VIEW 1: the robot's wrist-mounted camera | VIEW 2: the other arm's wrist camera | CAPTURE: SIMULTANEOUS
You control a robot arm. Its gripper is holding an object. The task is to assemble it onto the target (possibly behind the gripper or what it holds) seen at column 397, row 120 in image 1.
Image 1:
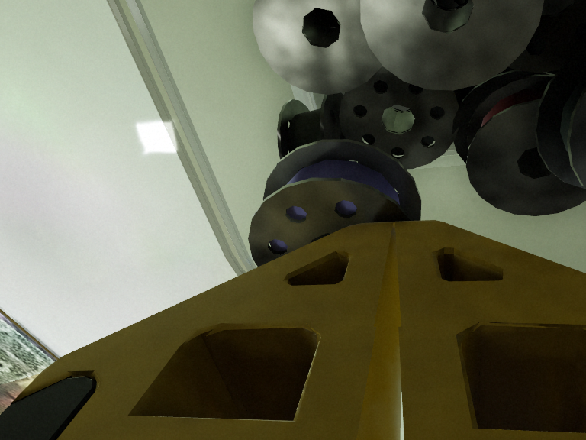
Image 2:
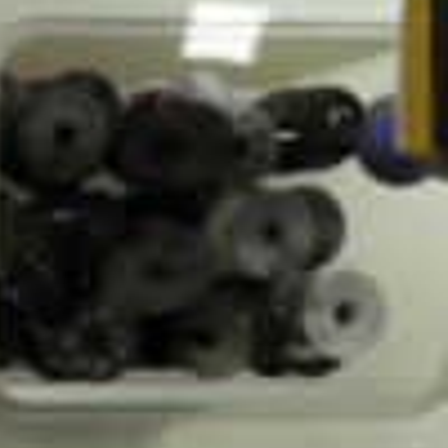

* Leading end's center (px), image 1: x=340, y=207
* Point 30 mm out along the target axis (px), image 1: x=372, y=230
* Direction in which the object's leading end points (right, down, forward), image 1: [0.18, -0.63, 0.76]
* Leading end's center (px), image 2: x=401, y=139
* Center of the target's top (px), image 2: x=239, y=147
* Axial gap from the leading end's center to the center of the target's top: 29.7 mm
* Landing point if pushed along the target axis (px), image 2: x=252, y=163
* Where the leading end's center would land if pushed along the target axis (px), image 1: x=373, y=103
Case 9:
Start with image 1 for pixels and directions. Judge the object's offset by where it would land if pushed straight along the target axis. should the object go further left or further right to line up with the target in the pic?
further right
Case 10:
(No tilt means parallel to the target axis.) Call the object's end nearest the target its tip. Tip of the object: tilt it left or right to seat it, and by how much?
Right by 4°
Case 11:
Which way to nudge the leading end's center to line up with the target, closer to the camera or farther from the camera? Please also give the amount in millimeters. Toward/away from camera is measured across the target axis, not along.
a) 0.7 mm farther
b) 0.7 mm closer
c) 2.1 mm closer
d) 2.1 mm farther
d
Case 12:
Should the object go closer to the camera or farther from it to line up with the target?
Farther
